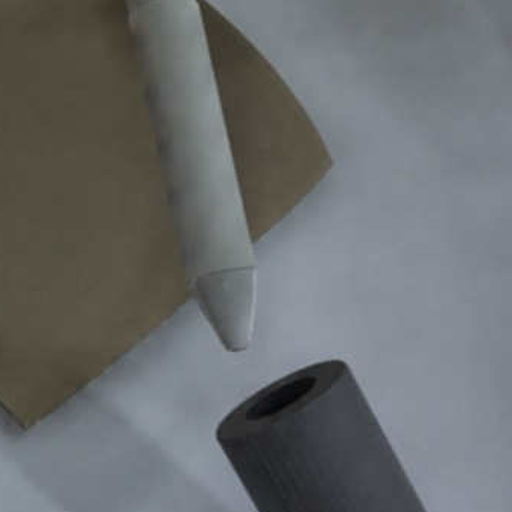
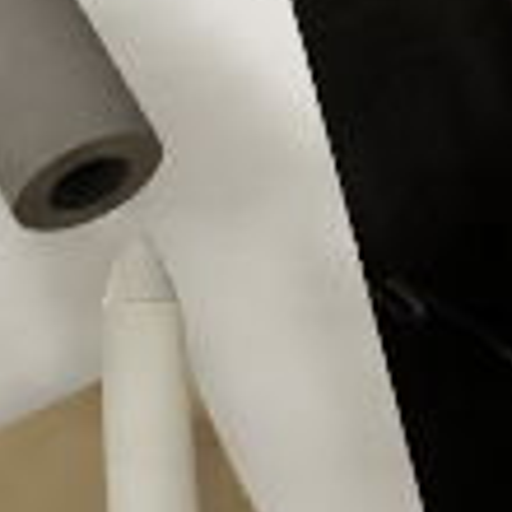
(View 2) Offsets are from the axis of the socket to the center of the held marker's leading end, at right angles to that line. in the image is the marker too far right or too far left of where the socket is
too far right
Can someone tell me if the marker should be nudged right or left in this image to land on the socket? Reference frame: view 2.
It should be nudged left.
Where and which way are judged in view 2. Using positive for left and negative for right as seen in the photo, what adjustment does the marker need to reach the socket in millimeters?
+2.2 mm
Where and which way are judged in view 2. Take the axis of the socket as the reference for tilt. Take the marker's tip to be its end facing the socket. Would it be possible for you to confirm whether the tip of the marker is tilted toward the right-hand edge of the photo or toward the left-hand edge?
It is tilted toward the right-hand edge.
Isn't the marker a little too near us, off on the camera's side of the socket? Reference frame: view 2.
No
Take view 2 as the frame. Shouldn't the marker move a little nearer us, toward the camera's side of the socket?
Yes
